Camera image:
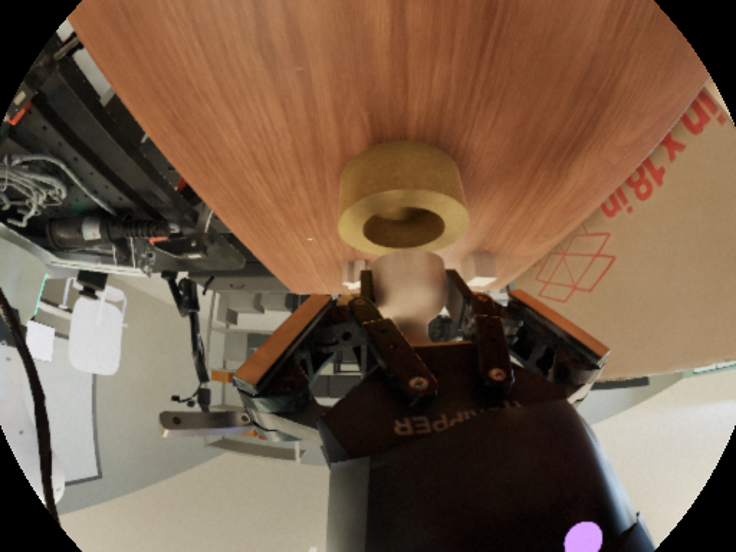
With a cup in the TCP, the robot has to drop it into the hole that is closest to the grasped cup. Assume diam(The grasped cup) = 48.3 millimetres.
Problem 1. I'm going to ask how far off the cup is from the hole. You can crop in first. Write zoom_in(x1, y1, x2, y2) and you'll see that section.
zoom_in(310, 180, 530, 400)
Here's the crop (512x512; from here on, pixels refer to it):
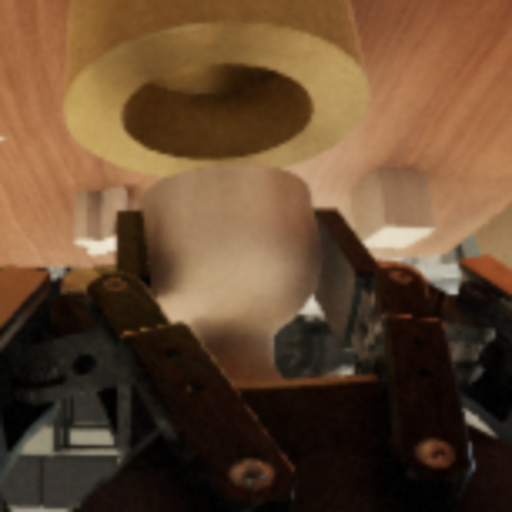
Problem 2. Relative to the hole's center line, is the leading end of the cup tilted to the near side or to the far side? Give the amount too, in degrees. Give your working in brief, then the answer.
If it were straight, the cup would be seen about 68° from end-on
It's seen about 68° from end-on
Its back end leans 68 - 68 = 0°
Final answer: 0°
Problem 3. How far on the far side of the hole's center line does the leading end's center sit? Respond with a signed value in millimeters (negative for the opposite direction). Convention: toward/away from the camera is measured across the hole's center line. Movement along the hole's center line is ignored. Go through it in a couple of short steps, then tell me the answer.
Leading end at [225, 200], hole at [217, 118]
Gap along the axis ≈ 18.4 mm
Pushed straight in, it lands at [221, 139]
Its miss has a component of 21.4 px to the far side
Scale that way ≈ 1.73 px/mm
Offset = 21.4 / 1.73 = 12.4 mm
Final answer: 12.4
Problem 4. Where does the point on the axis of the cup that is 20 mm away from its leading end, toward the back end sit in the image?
[230, 271]
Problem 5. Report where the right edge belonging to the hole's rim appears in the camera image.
[313, 112]
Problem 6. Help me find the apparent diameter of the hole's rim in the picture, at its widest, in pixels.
192 px
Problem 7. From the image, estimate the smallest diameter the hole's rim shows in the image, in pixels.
95 px
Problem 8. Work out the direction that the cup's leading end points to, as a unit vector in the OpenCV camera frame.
[-0.01, -0.94, 0.34]
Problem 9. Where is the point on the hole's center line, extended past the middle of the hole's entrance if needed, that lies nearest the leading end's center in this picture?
[222, 181]
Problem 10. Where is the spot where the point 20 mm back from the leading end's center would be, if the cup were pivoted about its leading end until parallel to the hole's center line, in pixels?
[229, 271]
